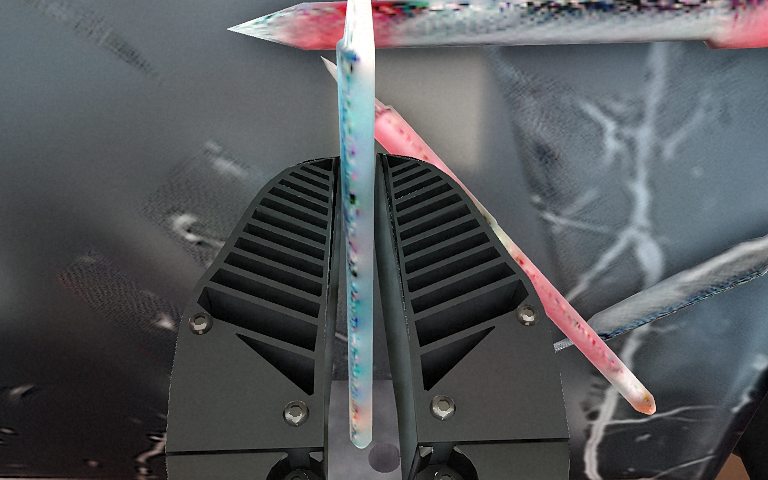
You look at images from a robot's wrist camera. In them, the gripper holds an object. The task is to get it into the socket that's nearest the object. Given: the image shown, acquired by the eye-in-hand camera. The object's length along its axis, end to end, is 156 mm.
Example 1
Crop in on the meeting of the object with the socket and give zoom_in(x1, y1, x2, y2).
zoom_in(300, 350, 430, 480)
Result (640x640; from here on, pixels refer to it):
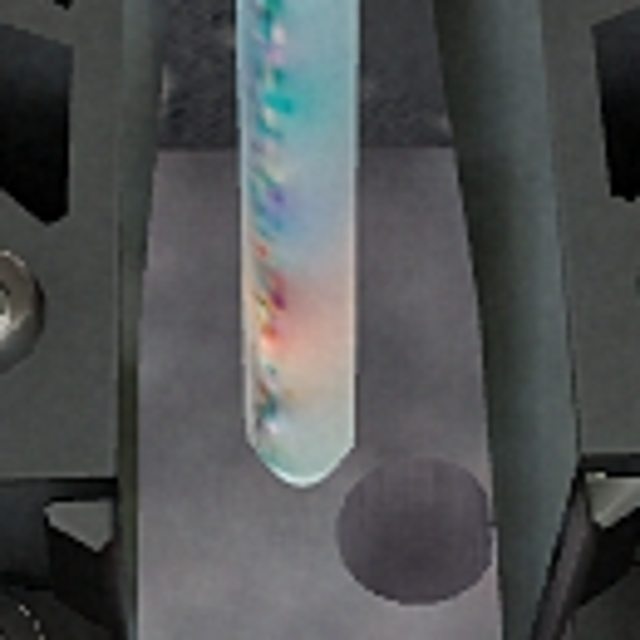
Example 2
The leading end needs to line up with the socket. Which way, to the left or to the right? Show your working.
Leading end at [303, 457], socket at [418, 530]
Gap along the axis ≈ 9.8 mm
Pushed straight in, it lands at [312, 536]
Its miss has a component of 105.9 px to the left
Scale that way ≈ 14.92 px/mm
Offset = 105.9 / 14.92 = 7.1 mm
Final answer: Right
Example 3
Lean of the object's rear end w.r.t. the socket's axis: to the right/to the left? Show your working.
Leading end at [303, 457]
30 mm back along its center line: [301, 199]
If it were straight, that would be at [269, 178]
The difference has a component of 29.4 px to the right
At about 17.07 px/mm, that's 29.4 / 17.07 = 1.7 mm
Its rear end leans asin(1.7 / 30) = 3° that way, so its leading end points to the left
Final answer: Right
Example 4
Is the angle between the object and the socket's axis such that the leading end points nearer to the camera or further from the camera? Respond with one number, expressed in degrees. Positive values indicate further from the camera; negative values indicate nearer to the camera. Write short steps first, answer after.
If it were straight, the object would be seen about 32° from end-on
It's seen about 29° from end-on
Its rear end leans 32 - 29 = 3° nearer to the camera, so its leading end points further from the camera
Final answer: 3
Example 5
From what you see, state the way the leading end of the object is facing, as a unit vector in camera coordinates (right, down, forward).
[-0.02, 0.72, 0.69]
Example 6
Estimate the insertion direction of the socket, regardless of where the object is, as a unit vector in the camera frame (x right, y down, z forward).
[0.04, 0.75, 0.66]
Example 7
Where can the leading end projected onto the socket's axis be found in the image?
[412, 450]
